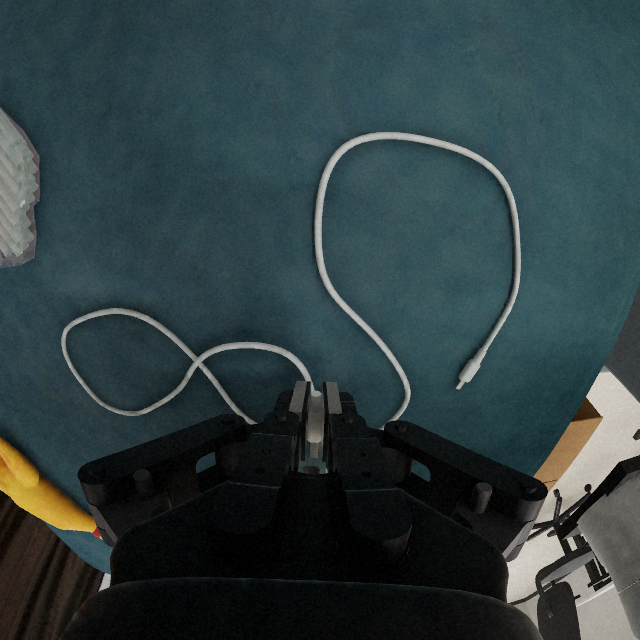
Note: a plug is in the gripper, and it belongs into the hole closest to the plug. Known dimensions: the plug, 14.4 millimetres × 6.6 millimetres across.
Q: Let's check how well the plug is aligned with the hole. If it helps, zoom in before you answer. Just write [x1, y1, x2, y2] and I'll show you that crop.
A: [250, 360, 400, 510]
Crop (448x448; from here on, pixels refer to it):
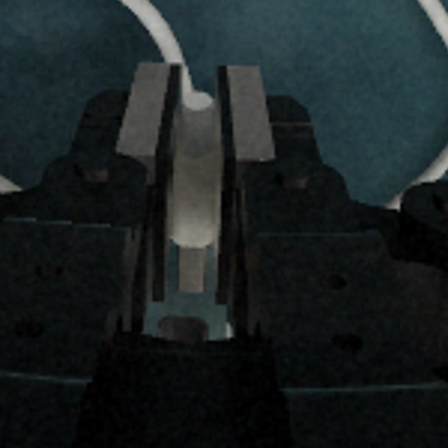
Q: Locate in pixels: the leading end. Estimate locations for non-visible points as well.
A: (191, 263)
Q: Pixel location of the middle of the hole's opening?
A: (182, 356)
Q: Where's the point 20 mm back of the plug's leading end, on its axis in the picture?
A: (194, 182)
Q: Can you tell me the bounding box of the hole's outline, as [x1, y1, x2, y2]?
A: [157, 318, 206, 395]
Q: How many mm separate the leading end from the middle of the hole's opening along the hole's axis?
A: 13.9 mm
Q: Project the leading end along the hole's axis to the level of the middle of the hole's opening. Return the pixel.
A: (184, 312)
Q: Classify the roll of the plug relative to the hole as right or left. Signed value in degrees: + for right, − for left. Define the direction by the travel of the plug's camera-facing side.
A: -1
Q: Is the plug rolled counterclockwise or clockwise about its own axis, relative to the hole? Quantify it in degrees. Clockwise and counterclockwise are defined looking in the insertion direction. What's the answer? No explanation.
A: 1° clockwise
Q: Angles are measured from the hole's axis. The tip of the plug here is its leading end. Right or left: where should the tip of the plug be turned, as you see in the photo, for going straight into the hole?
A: left
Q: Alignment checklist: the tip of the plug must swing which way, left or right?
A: left
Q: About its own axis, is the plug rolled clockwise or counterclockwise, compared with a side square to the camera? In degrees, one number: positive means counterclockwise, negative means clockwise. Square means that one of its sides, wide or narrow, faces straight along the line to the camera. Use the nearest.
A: 0
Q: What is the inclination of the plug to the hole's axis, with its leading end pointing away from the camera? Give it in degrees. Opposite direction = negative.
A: 1
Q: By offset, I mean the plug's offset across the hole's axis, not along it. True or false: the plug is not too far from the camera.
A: False
